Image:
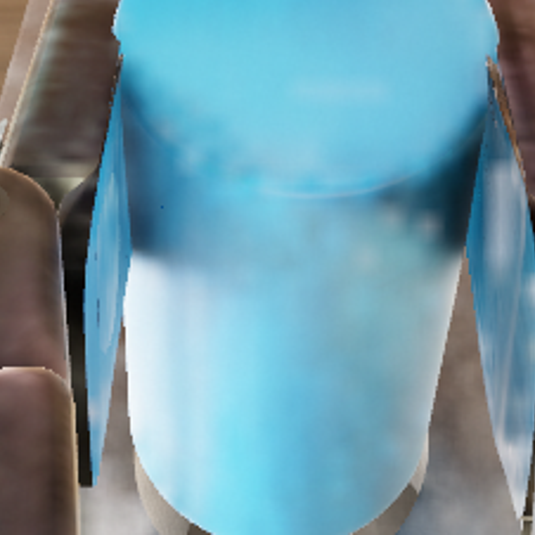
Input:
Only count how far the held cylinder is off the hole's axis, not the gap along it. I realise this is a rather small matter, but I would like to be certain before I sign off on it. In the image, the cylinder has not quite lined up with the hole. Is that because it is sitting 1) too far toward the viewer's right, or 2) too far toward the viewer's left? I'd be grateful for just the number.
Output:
1

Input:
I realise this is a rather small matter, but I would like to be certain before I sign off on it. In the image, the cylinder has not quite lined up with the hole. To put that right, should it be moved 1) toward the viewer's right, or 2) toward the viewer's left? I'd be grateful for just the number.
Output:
2

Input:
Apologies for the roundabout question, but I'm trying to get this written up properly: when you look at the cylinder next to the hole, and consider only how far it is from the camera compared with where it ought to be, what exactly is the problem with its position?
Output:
It's too close to the camera

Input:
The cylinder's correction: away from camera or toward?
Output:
Away from the camera.

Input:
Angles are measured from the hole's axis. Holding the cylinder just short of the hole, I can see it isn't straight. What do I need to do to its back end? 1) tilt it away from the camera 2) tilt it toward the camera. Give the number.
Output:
2

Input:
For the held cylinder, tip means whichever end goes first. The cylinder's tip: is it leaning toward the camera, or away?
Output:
toward

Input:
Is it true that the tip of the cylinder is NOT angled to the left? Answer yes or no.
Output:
no

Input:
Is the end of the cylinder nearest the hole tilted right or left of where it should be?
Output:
left

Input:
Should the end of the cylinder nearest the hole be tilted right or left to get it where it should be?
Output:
right
